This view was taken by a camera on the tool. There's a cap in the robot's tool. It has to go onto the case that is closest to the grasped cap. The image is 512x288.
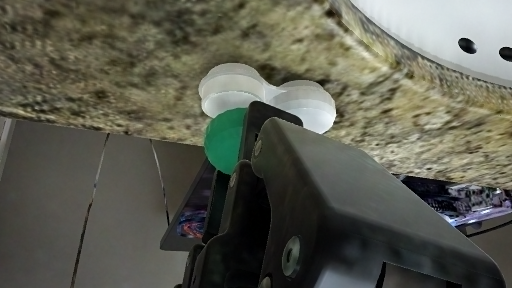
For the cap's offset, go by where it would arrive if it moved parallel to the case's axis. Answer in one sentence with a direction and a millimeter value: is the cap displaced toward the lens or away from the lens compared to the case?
It is displaced 3.2 mm toward the lens.

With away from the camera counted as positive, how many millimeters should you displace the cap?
3.2 mm

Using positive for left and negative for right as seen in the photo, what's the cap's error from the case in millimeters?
-4.5 mm

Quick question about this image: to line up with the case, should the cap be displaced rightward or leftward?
It should be displaced leftward.

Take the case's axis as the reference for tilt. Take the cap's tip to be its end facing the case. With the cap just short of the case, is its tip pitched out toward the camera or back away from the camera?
Back away from the camera

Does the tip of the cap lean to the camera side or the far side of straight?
It leans to the far side, by 19°.

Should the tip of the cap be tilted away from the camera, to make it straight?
No
